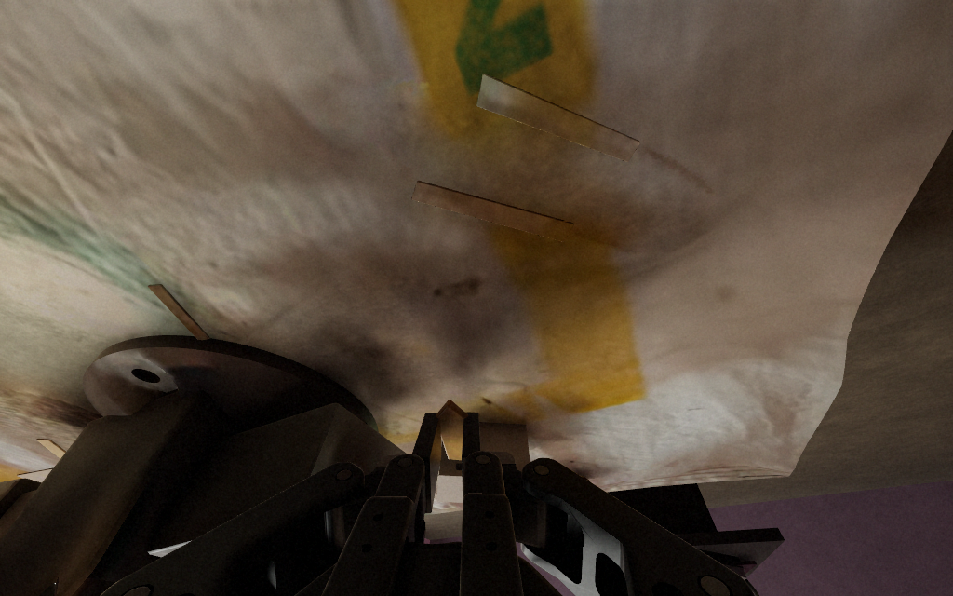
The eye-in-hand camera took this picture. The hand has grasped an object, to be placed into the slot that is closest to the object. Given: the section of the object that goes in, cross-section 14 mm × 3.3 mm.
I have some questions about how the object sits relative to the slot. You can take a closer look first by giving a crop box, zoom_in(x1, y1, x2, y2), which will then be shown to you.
zoom_in(400, 410, 500, 510)
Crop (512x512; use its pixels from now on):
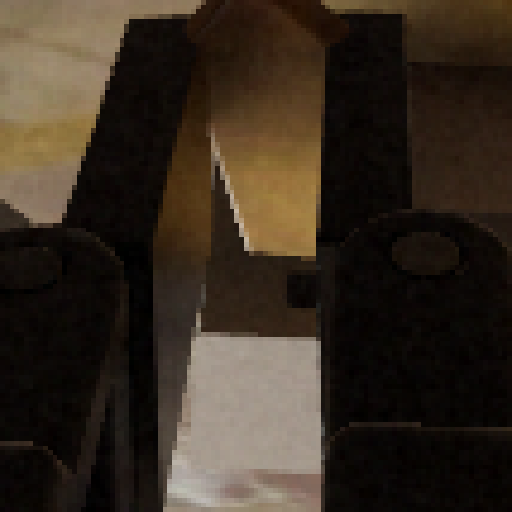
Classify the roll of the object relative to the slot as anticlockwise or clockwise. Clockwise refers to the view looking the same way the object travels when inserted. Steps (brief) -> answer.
Across its leading end, its midline runs from (247,238) to (366,249)
Matched to the slot, that would run from (246,244) to (366,244)
So it's rolled about 5° clockwise
Final answer: Clockwise
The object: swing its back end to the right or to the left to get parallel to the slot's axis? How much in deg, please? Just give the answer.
Right, 6°
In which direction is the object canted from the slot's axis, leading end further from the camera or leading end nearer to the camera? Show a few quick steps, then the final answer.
If it were straight, the object would be seen about 23° from end-on
It's seen about 16° from end-on
Its back end leans 23 - 16 = 7° nearer to the camera, so its leading end points further from the camera
Final answer: Further
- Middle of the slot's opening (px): (348,292)
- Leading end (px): (306,244)
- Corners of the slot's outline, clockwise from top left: (286,271), (411,277), (411,313), (284,307)
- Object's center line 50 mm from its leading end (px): (272,77)
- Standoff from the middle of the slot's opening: 13.4 mm
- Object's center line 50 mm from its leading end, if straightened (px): (343,16)
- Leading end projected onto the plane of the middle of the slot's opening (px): (298,292)
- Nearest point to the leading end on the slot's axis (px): (358,244)
